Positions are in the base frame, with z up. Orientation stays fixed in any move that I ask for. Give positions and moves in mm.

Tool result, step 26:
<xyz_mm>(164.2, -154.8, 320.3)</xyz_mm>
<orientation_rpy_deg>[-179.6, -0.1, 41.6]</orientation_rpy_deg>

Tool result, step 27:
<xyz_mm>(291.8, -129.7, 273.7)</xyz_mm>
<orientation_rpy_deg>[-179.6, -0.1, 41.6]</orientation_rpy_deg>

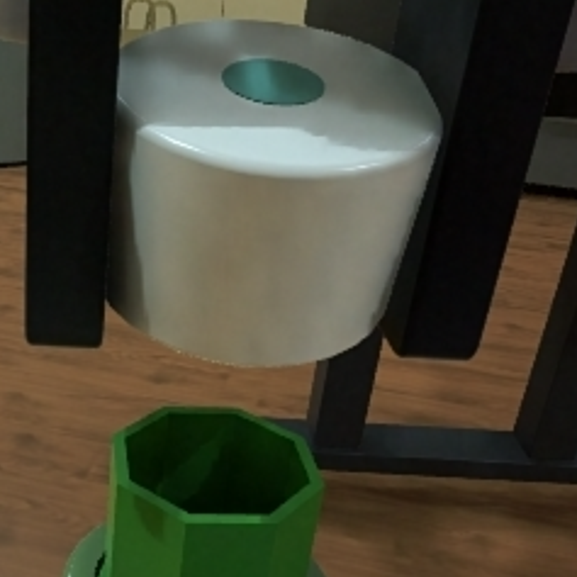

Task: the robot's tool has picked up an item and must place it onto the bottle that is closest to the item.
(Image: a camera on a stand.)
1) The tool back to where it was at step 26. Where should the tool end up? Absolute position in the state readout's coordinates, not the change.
(164.2, -154.8, 320.3)
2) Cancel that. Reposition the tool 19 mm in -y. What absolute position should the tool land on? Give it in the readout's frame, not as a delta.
(291.8, -148.7, 273.7)
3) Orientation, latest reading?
[-179.6, -0.1, 41.6]
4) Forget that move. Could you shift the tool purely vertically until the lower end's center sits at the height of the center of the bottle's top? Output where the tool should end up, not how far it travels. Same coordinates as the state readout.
(291.8, -129.7, 251.0)
